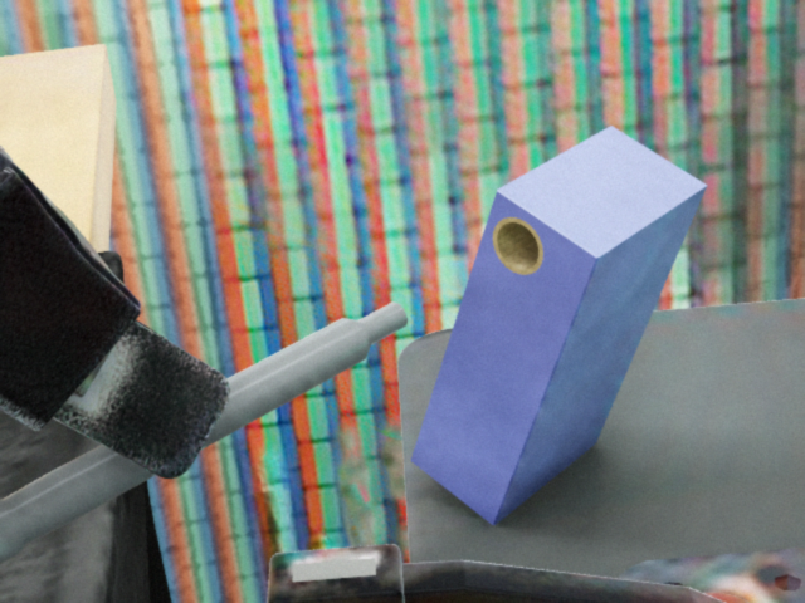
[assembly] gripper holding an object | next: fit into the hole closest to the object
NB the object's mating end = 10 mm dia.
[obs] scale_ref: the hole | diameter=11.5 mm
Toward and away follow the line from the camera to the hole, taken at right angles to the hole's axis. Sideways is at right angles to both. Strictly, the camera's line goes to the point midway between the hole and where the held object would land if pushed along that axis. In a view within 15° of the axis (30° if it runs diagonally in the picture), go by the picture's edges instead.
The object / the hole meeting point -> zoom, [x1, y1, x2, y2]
[310, 90, 620, 400]
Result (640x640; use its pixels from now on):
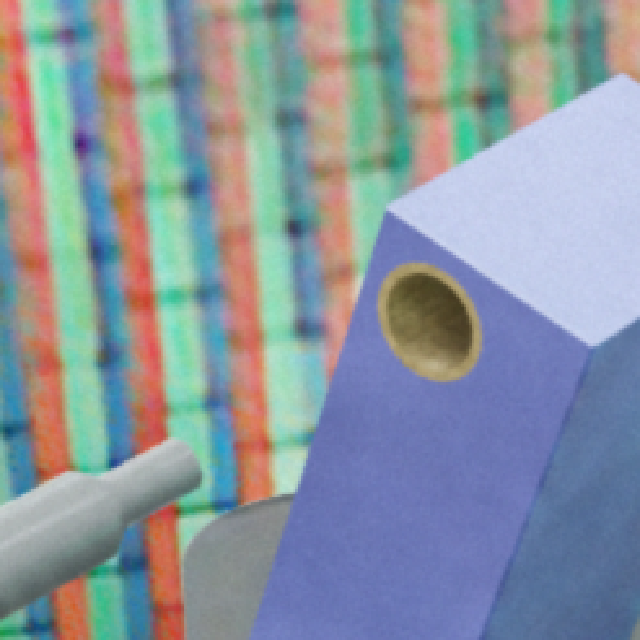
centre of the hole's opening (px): (429, 322)
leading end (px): (183, 464)
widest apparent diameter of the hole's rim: 106 px
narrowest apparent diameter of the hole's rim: 77 px
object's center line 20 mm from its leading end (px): (36, 544)
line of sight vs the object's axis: 58°
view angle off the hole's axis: 43°
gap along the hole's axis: 32.7 mm
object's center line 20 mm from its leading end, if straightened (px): (55, 542)
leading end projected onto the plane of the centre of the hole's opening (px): (369, 350)

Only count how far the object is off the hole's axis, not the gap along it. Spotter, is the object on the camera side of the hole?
No

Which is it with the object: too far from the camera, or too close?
Too far from the camera, 9.9 mm.

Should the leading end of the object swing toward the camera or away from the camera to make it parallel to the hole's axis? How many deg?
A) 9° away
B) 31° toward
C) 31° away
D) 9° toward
A

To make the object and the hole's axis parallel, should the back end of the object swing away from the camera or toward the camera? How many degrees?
toward, 9°
